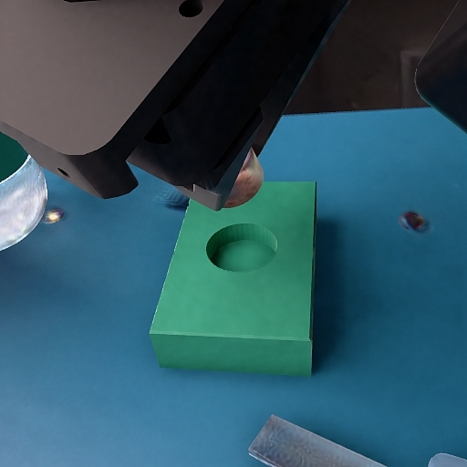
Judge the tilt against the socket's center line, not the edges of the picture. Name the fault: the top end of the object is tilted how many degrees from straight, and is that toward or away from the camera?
14 degrees toward the camera

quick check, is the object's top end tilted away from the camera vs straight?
no

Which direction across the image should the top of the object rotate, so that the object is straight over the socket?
Right

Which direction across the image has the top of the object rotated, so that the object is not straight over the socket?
Left

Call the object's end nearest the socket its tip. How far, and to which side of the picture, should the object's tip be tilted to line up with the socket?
15° to the left
